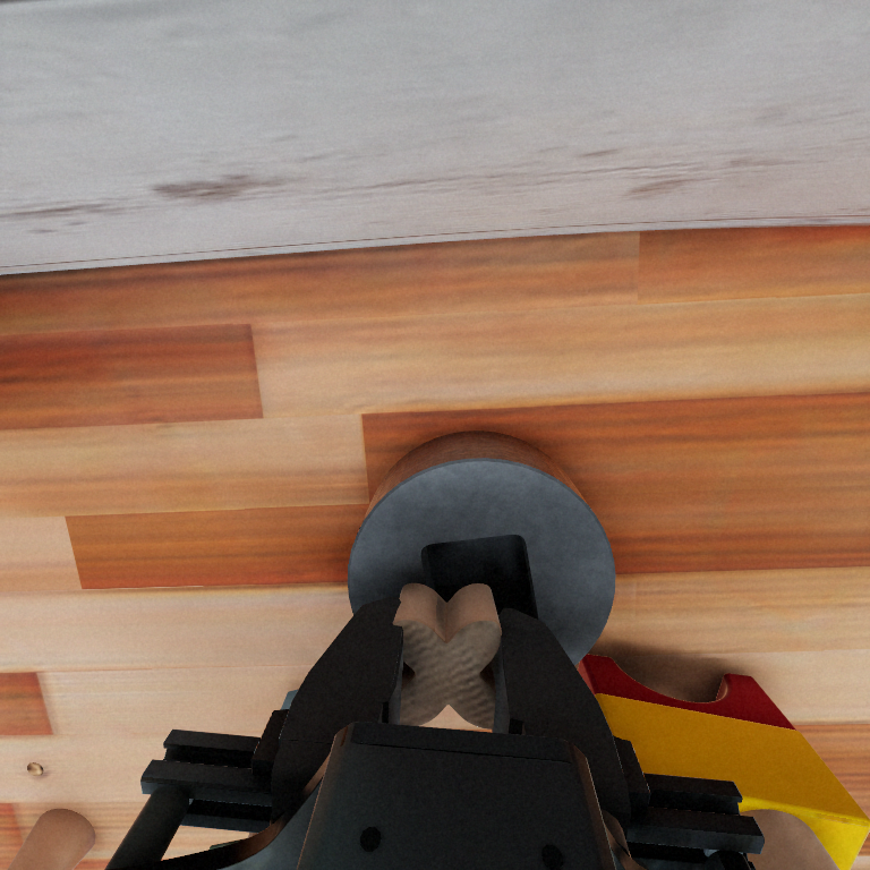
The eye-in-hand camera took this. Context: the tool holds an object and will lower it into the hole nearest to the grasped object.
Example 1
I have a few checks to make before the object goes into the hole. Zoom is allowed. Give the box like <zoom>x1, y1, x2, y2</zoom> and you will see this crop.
<zoom>240, 440, 570, 770</zoom>
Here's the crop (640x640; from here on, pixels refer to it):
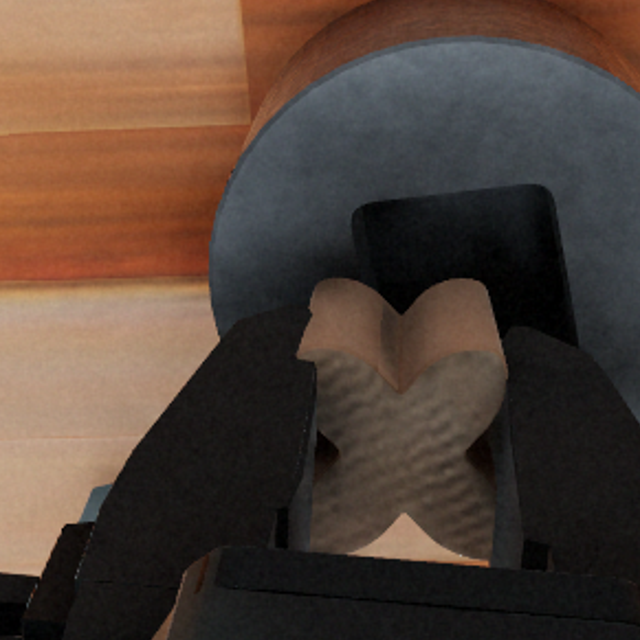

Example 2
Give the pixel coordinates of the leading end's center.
(404, 367)

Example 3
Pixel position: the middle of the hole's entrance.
(466, 286)

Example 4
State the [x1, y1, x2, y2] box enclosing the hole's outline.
[346, 175, 581, 390]

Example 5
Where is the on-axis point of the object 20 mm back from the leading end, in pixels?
(404, 435)

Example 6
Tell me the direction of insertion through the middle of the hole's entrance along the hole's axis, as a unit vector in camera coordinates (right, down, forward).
[0.04, -0.23, 0.97]

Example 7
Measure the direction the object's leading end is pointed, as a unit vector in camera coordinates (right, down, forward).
[0.03, -0.03, 1.00]

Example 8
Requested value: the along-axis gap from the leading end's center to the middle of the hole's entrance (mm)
3 mm

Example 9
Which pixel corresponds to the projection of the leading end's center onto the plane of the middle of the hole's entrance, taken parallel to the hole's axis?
(404, 353)

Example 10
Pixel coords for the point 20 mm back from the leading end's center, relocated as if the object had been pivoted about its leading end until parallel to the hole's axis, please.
(402, 467)

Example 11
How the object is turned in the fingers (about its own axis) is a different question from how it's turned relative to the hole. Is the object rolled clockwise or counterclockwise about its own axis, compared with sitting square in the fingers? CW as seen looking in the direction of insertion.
Counterclockwise

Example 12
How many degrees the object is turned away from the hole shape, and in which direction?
8° clockwise

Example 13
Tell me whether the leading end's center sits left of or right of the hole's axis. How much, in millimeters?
Left, 9 mm

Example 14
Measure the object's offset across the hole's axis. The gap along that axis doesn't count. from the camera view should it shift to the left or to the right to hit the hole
to the right

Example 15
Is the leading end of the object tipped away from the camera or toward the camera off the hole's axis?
Away

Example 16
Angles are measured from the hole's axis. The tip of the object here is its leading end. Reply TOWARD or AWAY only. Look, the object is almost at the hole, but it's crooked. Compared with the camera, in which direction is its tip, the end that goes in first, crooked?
AWAY

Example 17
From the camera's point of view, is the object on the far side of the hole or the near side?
The far side
